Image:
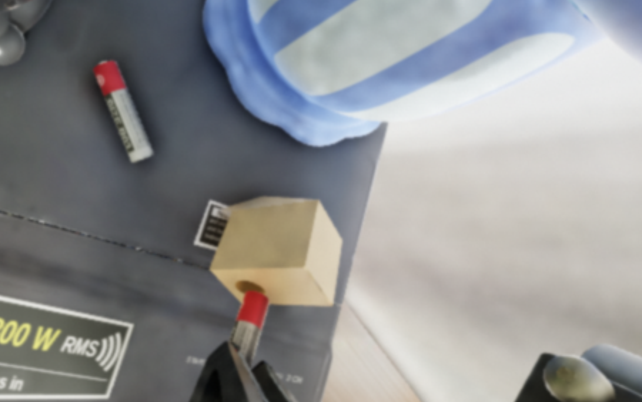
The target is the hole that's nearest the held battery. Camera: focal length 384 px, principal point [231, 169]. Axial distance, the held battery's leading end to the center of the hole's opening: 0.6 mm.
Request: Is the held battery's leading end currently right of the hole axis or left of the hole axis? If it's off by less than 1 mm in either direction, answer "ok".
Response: Right
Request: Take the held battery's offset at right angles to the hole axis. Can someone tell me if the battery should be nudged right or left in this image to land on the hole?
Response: It should be nudged left.
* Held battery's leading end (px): [258, 294]
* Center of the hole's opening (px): [250, 289]
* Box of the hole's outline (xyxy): [235, 280, 265, 297]
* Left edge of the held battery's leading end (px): [246, 289]
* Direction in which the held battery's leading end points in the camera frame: [0.33, -0.70, 0.63]
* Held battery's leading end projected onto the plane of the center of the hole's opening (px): [258, 292]
